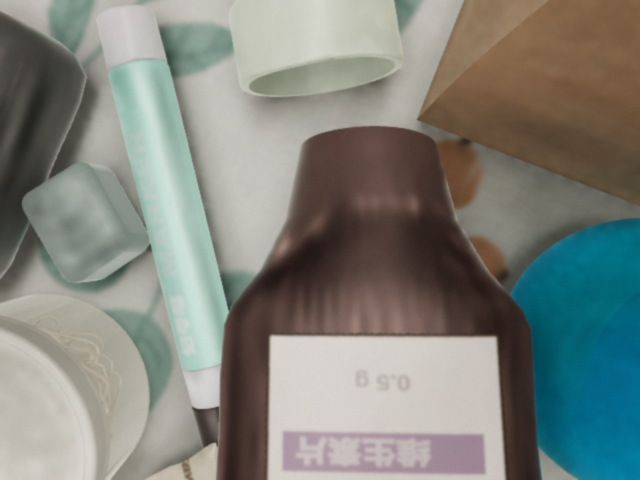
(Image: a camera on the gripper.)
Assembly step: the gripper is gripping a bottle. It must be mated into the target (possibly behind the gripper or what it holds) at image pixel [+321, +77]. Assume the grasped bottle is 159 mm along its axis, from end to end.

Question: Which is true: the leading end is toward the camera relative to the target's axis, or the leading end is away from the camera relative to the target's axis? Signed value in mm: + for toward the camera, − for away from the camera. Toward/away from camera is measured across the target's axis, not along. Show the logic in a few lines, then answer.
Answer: Leading end at (367, 151), target at (321, 77)
Gap along the axis ≈ 19.5 mm
Pushed straight in, it lands at (356, 67)
Its miss has a component of 4.7 px toward the camera
Scale that way ≈ 0.93 px/mm
Offset = 4.7 / 0.93 = 5.1 mm
Final answer: 5.1

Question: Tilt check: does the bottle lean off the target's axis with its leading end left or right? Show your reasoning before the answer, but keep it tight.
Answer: Leading end at (367, 151)
50 mm back along its center line: (367, 371)
If it were straight, that would be at (395, 359)
The difference has a component of 29.8 px left
At about 4.39 px/mm, that's 29.8 / 4.39 = 6.8 mm
Its rear end leans asin(6.8 / 50) = 8° that way, so its leading end points right
Final answer: Right

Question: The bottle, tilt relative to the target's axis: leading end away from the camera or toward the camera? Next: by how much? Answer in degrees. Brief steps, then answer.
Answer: If it were straight, the bottle would be seen about 86° from end-on
It's seen about 70° from end-on
Its rear end leans 86 - 70 = 16° toward the camera, so its leading end points away from the camera
Final answer: Away, 16°

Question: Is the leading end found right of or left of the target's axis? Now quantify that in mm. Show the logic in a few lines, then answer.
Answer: Leading end at (367, 151), target at (321, 77)
Gap along the axis ≈ 19.5 mm
Pushed straight in, it lands at (356, 67)
Its miss has a component of 35.7 px right
Scale that way ≈ 4.25 px/mm
Offset = 35.7 / 4.25 = 8.4 mm
Final answer: Right, 8.4 mm

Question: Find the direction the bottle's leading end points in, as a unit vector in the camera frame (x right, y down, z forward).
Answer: [0.02, -0.98, 0.19]

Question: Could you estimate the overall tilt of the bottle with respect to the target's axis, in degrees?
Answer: 18°
